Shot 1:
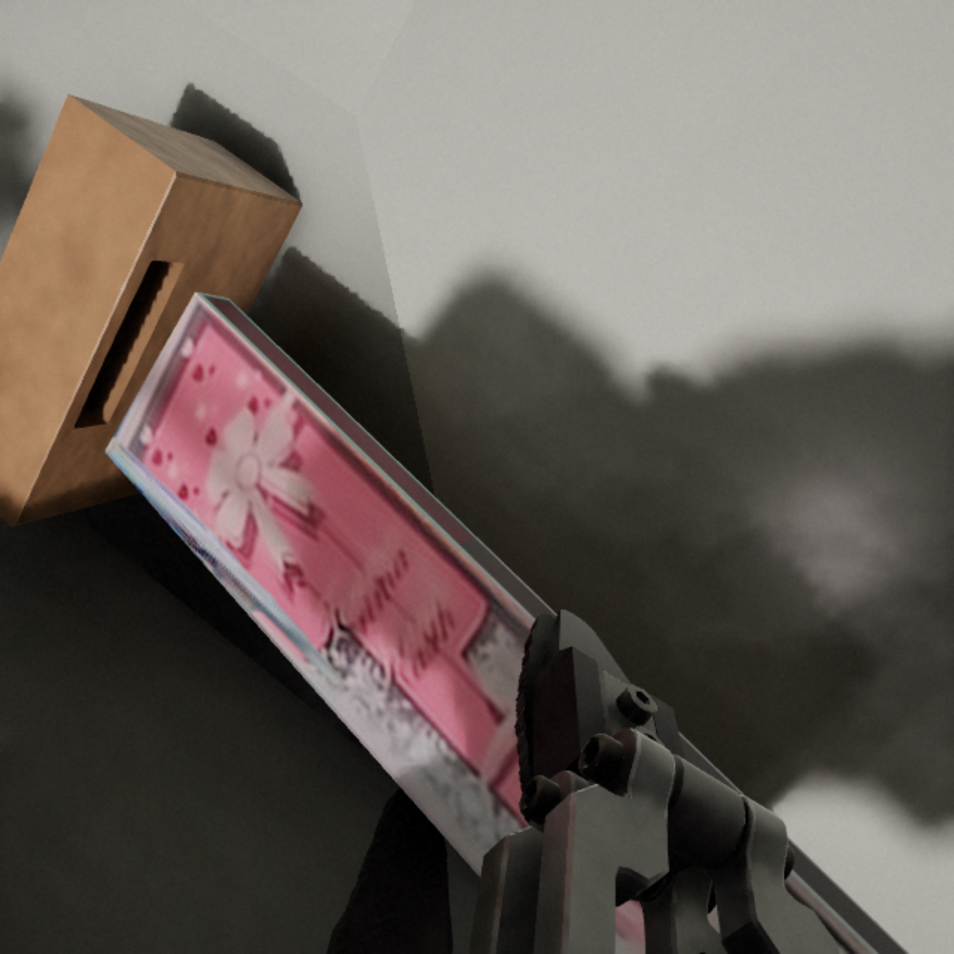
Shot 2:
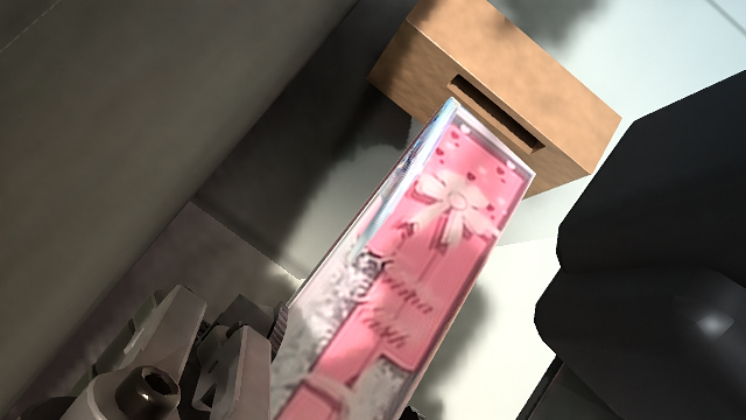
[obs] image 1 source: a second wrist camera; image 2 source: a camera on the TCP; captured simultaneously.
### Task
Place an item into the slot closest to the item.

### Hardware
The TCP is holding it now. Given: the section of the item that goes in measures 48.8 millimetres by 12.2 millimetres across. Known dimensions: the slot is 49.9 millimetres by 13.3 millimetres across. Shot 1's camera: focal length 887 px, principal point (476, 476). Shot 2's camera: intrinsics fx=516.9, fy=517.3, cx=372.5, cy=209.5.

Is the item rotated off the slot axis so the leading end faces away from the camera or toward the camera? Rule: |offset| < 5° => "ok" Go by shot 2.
away
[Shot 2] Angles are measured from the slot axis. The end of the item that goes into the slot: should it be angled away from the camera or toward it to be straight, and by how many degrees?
Toward the camera, 11°
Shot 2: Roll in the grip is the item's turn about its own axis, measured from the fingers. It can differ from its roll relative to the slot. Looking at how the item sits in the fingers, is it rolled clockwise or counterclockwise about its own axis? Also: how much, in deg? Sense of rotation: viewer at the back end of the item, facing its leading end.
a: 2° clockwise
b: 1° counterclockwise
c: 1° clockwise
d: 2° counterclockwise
a
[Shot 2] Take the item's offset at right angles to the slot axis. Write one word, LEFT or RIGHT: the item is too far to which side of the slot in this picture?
RIGHT
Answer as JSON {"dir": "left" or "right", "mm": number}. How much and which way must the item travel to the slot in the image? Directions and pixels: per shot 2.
{"dir": "left", "mm": 2.8}
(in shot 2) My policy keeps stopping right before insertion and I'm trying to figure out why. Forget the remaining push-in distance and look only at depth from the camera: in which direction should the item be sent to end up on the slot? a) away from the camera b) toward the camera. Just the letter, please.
a
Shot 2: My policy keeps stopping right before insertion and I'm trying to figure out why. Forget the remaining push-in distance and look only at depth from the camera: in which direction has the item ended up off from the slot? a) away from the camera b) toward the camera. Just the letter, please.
b
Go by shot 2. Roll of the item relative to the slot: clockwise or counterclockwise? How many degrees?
clockwise, 1°
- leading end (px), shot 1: (165, 375)
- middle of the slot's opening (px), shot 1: (128, 346)
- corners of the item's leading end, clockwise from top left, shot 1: (194, 290), (229, 297), (139, 451), (102, 451)
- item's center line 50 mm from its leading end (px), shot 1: (292, 508)
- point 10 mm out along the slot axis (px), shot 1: (157, 369)
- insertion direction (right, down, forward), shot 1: [-0.79, -0.59, 0.17]
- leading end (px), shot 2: (486, 140)
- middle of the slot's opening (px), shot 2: (495, 115)
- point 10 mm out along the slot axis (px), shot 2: (484, 132)
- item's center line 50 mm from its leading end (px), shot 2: (431, 223)
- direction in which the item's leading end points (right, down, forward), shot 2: [0.53, -0.69, 0.49]
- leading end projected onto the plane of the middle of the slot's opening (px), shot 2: (503, 115)
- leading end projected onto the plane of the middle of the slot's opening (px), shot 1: (120, 340)
